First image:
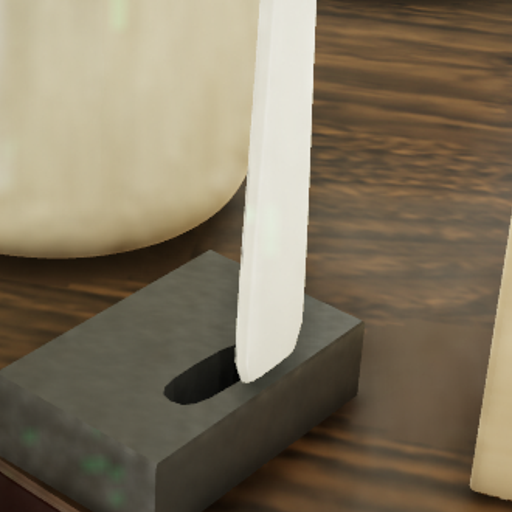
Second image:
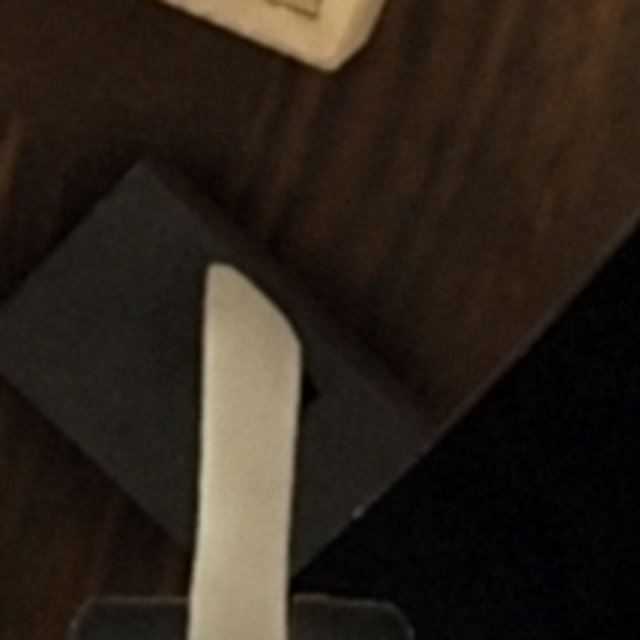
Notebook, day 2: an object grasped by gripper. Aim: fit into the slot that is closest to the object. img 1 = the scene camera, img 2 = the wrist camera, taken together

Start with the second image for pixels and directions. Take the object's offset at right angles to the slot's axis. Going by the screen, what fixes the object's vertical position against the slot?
Bring it lower
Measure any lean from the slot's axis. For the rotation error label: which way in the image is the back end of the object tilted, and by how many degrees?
Right, 5.3°
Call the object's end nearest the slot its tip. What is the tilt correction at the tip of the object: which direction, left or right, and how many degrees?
Right, 5.3°
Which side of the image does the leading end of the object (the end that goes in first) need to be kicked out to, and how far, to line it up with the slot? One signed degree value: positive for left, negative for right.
-5.3°
